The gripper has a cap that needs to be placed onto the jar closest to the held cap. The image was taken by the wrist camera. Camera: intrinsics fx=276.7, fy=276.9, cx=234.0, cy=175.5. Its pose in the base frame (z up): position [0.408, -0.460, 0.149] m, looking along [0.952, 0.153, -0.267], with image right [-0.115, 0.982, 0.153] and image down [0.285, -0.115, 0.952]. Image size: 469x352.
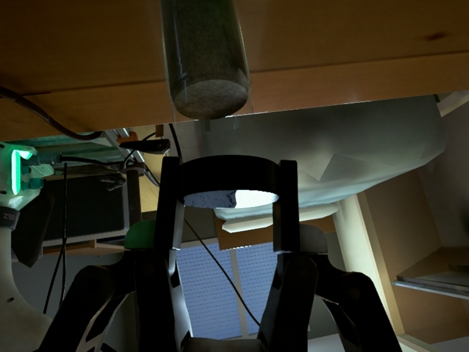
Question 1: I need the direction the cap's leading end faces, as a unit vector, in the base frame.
[-0.02, 0.12, -0.99]
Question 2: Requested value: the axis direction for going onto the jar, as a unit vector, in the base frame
[0.00, 0.00, -1.00]
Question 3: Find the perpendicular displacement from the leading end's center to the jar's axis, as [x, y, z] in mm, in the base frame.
[6.8, -2.0, 0.0]
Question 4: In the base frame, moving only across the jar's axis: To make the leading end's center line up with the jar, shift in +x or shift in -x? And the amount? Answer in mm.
+x, 7 mm
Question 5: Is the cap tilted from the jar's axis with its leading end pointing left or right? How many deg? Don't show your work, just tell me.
Right, 6.9°
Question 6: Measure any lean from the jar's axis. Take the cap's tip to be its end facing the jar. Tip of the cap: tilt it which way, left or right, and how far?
6.9° to the left
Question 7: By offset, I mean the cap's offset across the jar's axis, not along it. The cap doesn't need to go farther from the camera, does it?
Yes, it does.
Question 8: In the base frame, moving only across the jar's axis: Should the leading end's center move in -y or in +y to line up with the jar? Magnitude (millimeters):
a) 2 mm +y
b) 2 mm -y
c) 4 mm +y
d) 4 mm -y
b
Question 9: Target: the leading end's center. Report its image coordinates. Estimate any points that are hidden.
[228, 171]
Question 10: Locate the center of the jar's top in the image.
[211, 102]
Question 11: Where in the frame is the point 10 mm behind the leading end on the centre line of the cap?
[228, 193]
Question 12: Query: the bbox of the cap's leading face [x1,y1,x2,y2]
[176, 154, 279, 183]
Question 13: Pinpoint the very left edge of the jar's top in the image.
[174, 107]
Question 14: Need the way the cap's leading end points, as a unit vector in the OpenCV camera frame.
[-0.03, -0.96, 0.26]
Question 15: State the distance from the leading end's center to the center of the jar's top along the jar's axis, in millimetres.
39 mm
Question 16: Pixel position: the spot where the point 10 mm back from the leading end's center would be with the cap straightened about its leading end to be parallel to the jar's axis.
[231, 193]
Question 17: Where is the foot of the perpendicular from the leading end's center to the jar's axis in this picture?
[222, 176]
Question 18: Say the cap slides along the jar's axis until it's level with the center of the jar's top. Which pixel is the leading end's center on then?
[216, 94]
